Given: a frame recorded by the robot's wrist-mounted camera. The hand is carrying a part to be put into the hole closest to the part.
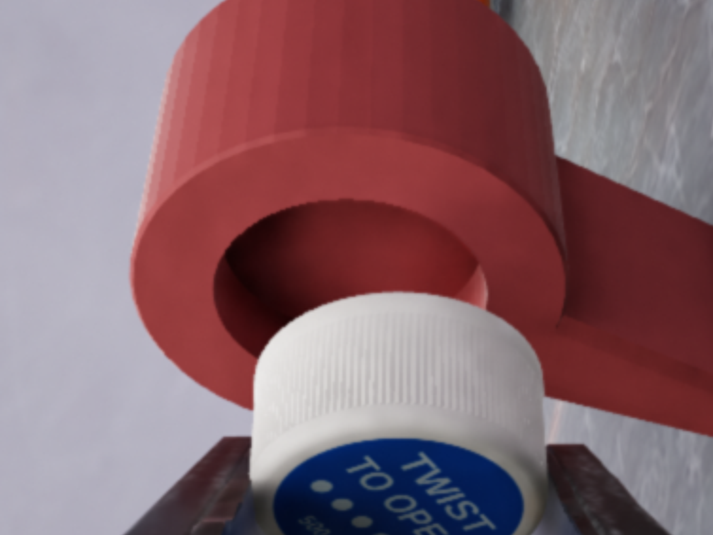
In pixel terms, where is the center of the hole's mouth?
(350, 299)
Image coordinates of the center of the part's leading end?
(399, 386)
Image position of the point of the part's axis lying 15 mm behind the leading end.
(398, 506)
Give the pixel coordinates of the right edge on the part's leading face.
(541, 389)
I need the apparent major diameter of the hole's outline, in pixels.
274 px
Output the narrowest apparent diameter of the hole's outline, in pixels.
184 px
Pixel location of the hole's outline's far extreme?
(350, 385)
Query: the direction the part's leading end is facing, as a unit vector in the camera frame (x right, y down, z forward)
[-0.01, -0.75, 0.66]
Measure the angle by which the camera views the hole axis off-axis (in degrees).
47 degrees
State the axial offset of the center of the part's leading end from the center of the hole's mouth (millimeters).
15.4 mm
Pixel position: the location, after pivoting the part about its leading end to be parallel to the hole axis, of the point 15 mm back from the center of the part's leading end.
(398, 504)
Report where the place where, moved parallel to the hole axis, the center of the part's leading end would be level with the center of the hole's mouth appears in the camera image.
(399, 282)
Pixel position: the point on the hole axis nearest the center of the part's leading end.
(346, 403)
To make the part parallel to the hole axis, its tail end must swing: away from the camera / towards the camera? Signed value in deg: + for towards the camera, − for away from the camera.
1
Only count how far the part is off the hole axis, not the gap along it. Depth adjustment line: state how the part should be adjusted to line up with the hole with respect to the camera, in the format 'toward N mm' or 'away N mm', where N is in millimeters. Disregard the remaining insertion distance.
away 3.1 mm
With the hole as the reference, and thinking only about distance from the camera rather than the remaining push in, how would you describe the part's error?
Closer to the camera than the target
